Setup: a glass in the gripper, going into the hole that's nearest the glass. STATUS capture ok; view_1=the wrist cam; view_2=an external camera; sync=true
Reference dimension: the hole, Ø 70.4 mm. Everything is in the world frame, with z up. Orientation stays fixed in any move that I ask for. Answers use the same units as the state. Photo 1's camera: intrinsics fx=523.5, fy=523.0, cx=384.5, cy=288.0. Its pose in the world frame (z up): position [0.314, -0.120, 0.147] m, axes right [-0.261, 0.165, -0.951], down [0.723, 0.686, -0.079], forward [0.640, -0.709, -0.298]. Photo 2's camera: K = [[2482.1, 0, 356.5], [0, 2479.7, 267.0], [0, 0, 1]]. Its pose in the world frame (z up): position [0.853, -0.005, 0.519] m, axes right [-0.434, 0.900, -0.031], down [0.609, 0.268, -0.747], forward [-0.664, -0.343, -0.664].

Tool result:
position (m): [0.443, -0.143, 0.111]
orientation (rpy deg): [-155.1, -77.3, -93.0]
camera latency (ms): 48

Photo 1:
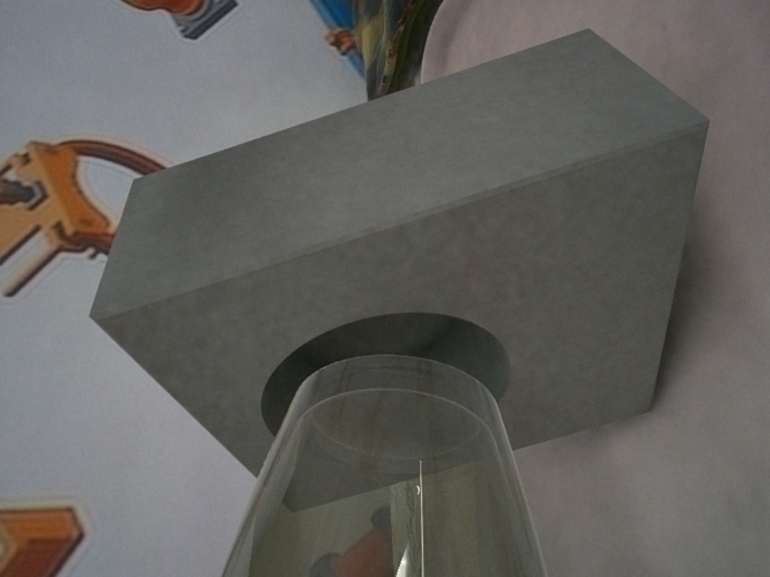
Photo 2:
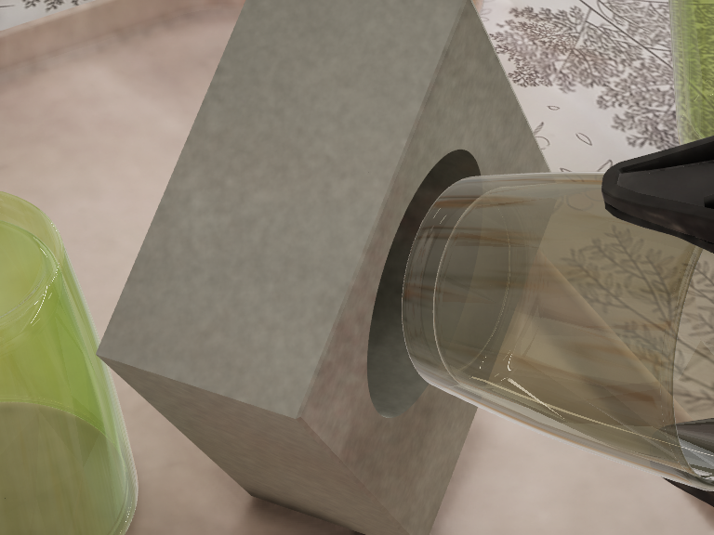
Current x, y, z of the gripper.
[0.443, -0.143, 0.111]

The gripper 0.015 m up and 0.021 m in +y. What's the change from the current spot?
[0.000, 0.021, 0.015]
